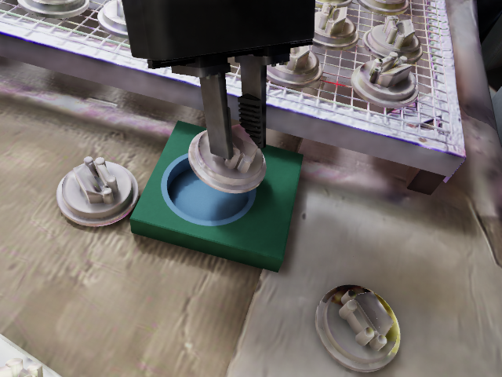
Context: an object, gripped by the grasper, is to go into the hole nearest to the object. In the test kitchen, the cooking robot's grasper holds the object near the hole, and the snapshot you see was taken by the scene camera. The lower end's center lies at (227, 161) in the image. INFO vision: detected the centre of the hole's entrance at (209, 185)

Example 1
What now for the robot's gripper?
Swing the object's top 10° left, pivoting on its lower end. Shift the object 12 mm left and 10 mm closer to the camera. Then push it straight in.
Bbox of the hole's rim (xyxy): [166, 154, 250, 221]
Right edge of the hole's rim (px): (250, 192)
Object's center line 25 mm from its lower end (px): (236, 141)
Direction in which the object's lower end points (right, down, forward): [-0.32, 0.59, 0.74]
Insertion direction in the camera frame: [-0.16, 0.60, 0.78]
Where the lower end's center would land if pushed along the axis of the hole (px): (224, 178)
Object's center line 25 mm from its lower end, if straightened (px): (230, 140)
